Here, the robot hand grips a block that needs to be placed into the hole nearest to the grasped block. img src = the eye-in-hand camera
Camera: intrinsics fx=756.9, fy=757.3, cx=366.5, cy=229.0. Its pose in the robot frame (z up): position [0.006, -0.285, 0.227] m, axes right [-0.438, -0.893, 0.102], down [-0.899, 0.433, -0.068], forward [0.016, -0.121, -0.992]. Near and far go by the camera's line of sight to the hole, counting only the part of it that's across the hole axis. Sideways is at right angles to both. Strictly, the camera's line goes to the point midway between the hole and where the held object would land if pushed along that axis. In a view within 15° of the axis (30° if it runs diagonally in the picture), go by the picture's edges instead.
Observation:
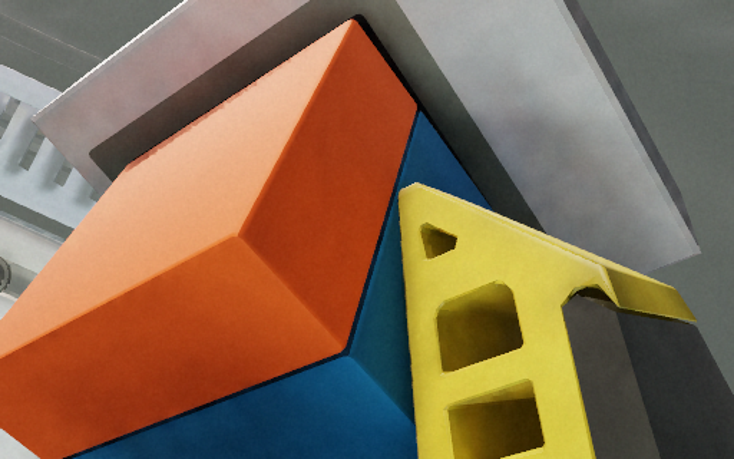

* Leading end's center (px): x=325, y=212
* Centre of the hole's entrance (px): x=325, y=211
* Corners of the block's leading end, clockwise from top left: x=126, y=164, x=354, y=14, x=532, y=261, x=305, y=351
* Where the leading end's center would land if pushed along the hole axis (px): x=330, y=201
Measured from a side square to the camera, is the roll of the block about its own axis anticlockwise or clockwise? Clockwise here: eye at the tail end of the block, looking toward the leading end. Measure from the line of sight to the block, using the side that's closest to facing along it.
Clockwise
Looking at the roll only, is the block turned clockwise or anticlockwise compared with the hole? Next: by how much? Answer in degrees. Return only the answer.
Anticlockwise, 1°
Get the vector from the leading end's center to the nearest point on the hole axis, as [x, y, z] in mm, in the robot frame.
[-1.3, 1.7, -1.8]
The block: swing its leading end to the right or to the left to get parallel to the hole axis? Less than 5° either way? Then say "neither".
neither
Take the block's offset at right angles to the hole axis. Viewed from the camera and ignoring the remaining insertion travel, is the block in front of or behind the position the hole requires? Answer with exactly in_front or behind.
in_front
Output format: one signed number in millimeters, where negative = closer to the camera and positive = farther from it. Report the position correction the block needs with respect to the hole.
2.7
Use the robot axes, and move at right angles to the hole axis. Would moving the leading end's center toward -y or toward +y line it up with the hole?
+y
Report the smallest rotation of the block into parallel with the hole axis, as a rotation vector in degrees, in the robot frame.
[3, 3, 0]
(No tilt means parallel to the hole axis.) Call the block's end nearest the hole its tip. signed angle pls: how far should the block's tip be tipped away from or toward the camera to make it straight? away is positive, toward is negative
+5°
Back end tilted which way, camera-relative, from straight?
Away from the camera.
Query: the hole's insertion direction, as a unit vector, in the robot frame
[0.43, -0.49, -0.76]
